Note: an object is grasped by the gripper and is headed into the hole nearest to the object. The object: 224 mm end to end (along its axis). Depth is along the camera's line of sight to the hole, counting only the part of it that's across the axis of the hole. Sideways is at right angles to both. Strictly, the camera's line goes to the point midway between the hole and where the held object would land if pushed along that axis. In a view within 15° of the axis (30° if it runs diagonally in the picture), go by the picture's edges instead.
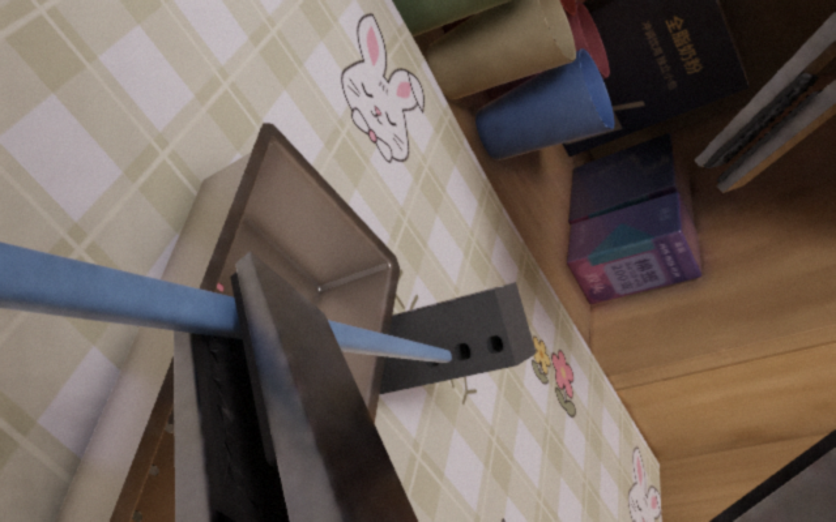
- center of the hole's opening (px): (462, 351)
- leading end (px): (446, 356)
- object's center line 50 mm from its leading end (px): (407, 349)
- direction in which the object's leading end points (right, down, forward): [0.29, 0.16, 0.94]
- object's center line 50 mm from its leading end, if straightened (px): (381, 387)
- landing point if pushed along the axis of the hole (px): (468, 345)

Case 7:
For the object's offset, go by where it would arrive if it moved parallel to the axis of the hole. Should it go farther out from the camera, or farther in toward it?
Farther out from the camera, 3.7 mm.

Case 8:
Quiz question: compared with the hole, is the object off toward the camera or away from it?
Toward it

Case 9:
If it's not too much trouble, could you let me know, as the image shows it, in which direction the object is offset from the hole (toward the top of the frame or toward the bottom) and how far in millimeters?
Toward the top of the frame, 1.2 mm

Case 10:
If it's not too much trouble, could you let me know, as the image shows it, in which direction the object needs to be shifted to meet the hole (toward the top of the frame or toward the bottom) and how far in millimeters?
Toward the bottom of the frame, 1.2 mm

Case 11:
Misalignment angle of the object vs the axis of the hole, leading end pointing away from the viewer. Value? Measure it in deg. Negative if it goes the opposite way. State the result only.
+16.5

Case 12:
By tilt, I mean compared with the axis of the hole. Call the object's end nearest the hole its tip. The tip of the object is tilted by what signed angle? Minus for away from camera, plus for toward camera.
-16.5°

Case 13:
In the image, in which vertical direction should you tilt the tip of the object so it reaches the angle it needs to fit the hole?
Up
